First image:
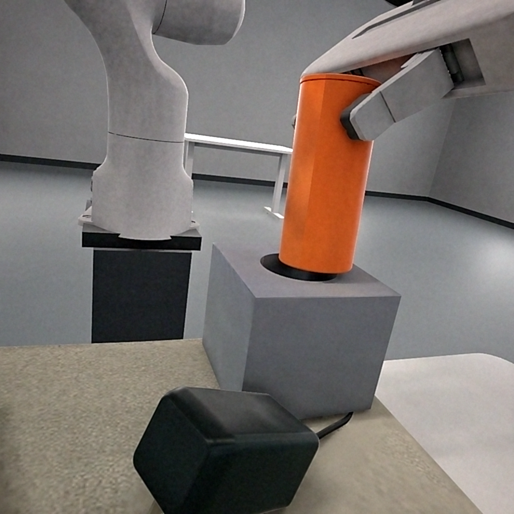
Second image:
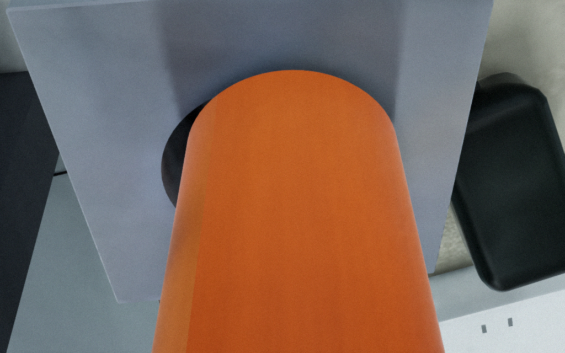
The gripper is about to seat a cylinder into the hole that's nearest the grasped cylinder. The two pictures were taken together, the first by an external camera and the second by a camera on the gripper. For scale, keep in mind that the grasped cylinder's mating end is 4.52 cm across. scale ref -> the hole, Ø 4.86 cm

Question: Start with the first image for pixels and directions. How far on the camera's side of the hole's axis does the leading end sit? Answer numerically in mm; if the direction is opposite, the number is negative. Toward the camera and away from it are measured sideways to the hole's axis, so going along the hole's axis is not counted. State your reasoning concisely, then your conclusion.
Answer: The first image: leading end at (314, 262), hole at (298, 266)
The second image: leading end at (292, 156), hole at (269, 171)
Let g be the gap along the axis, d the offset away from the first image's camera, and s the offset to the right in the first image
s ≈ 9.3 mm
In the first image it looks 4.2 mm out along the axis: 0.95 g + 0.32 d - 0.01 s = 4.2
In the second image it looks 5.2 mm across the axis (right is positive): -0.85 d + 0.53 s = 5.2
Solving: g = 4.6 mm, d = -0.3 mm
So: 0.3

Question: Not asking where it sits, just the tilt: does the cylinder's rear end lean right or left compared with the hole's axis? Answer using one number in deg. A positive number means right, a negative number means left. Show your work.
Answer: Leading end at (314, 262)
50 mm back along its center line: (326, 181)
If it were straight, that would be at (331, 182)
The difference has a component of 4.5 px left
At about 1.72 px/mm, that's 4.5 / 1.72 = 2.6 mm
Its rear end leans asin(2.6 / 50) = 3° that way, so its leading end points right
So: -3

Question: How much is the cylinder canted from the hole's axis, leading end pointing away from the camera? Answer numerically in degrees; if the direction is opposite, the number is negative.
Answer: -4
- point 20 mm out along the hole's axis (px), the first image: (304, 236)
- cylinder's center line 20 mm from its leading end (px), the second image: (293, 225)
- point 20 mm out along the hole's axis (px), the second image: (277, 236)
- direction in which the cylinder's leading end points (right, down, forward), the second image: [-0.01, -0.68, 0.73]
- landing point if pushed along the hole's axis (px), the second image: (289, 143)
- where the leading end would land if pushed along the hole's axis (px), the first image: (313, 269)

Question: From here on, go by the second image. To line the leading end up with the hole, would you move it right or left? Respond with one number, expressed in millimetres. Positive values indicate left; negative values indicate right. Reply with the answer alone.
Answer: 5.4

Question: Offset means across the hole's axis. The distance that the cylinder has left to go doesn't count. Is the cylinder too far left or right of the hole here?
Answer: right
